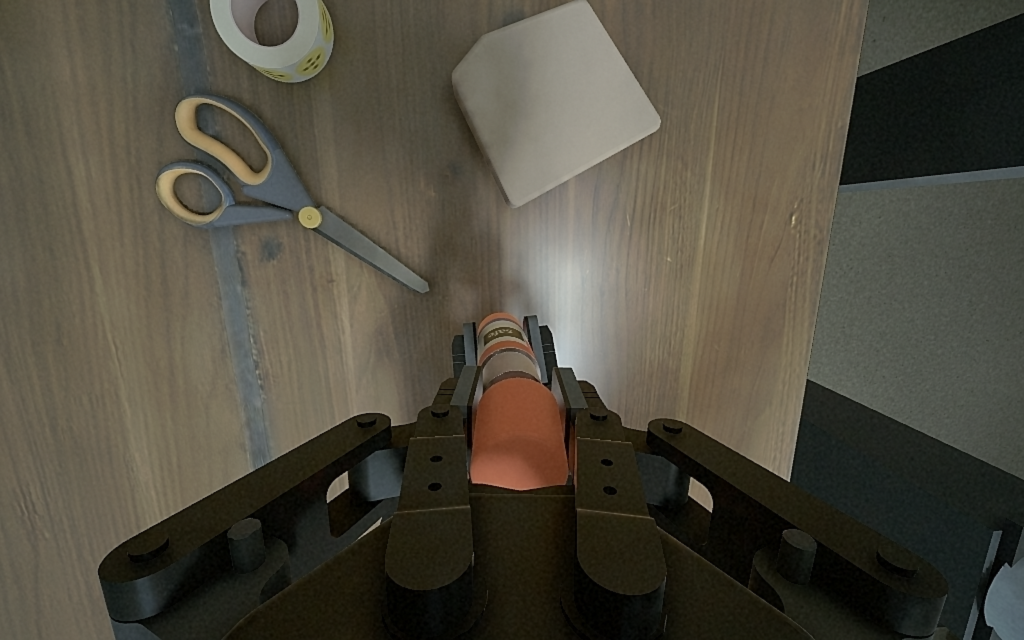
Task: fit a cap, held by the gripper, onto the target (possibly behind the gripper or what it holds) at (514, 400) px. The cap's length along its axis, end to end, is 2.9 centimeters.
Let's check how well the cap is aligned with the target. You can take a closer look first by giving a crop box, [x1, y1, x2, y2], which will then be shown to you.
[430, 330, 620, 520]
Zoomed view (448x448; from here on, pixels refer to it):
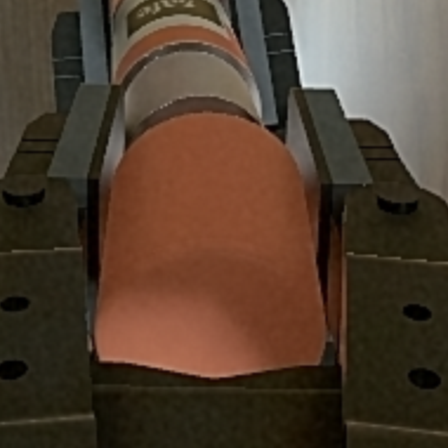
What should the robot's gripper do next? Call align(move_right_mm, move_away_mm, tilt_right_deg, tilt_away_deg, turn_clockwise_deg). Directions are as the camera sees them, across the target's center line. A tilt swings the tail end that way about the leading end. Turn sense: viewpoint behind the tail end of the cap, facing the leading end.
align(-0.3, 3.1, 6, -8, 0)
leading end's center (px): (207, 196)
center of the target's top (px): (199, 167)
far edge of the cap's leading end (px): (225, 273)
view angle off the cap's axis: 34°
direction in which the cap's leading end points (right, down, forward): [0.00, -0.37, 0.93]
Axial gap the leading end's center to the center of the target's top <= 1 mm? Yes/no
no
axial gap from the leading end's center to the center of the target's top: 17 mm
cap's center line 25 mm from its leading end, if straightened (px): (227, 290)
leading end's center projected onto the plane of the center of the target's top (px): (196, 148)
